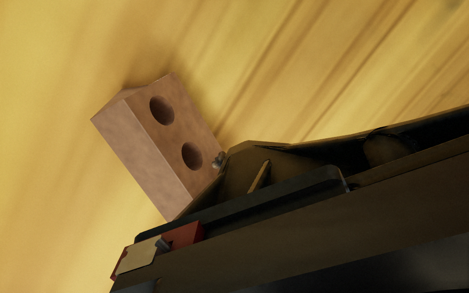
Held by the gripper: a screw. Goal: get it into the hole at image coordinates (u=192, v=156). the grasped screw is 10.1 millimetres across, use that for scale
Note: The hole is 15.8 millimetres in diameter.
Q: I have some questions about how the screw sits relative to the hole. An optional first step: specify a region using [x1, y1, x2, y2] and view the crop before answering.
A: [160, 110, 260, 210]
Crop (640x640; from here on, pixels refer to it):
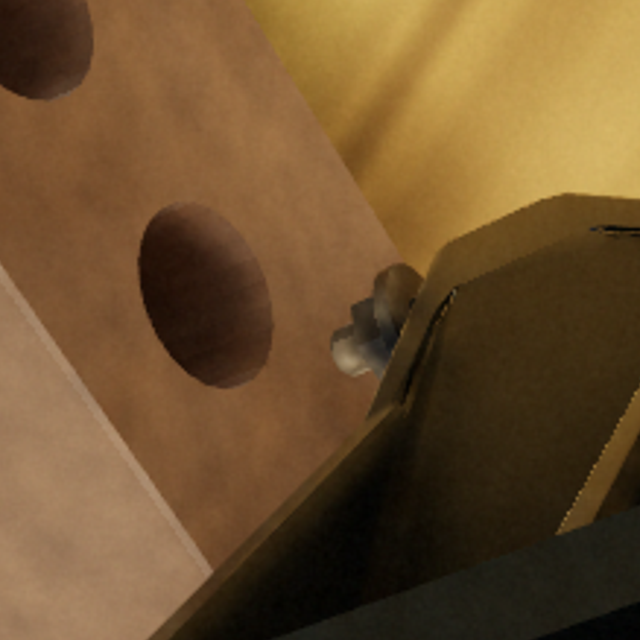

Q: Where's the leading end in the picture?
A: (341, 354)

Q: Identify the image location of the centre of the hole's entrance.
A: (208, 294)

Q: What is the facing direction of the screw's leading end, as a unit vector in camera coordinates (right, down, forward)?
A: [-0.86, 0.36, 0.36]

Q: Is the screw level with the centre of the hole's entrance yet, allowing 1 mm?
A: No

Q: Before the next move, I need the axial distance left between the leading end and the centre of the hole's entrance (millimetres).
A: 6 mm

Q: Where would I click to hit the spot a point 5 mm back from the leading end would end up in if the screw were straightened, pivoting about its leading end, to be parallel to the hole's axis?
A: (389, 337)

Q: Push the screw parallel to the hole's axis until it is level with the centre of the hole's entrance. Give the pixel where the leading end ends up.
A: (285, 373)

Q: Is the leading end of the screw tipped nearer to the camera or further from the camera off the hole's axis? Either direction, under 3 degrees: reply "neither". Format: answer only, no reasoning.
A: Nearer

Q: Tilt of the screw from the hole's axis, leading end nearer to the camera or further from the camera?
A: Nearer

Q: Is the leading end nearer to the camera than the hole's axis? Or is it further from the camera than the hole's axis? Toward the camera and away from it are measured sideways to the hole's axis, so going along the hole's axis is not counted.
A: Further

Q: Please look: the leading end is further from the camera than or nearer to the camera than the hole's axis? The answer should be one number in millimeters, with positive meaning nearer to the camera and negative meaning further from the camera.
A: -6

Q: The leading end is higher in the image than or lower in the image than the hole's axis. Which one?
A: Lower

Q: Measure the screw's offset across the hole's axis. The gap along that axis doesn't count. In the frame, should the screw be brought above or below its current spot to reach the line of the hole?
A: Above

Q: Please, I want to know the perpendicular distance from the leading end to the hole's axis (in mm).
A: 10 mm
